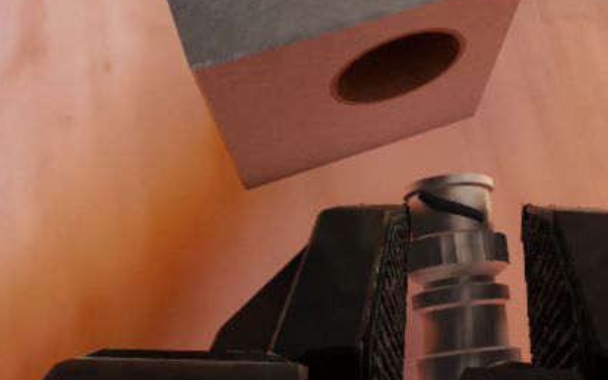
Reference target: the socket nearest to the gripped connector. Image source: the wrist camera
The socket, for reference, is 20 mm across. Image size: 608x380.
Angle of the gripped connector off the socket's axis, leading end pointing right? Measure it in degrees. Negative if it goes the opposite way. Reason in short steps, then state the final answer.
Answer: Leading end at (447, 186)
20 mm back along its center line: (464, 327)
If it were straight, that would be at (501, 317)
The difference has a component of 37.9 px left
At about 7.31 px/mm, that's 37.9 / 7.31 = 5.2 mm
Its back end leans asin(5.2 / 20) = 15° that way, so its leading end points right
So: 15
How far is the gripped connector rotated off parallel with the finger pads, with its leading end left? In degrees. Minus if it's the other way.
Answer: 8
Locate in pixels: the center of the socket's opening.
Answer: (398, 69)
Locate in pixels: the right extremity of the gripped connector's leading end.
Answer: (492, 180)
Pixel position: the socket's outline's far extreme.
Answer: (408, 91)
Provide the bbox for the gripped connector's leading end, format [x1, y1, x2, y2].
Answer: [402, 173, 492, 198]
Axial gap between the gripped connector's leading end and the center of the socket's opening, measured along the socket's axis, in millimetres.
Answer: 19.9 mm
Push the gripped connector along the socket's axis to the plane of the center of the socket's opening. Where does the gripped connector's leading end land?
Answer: (398, 67)
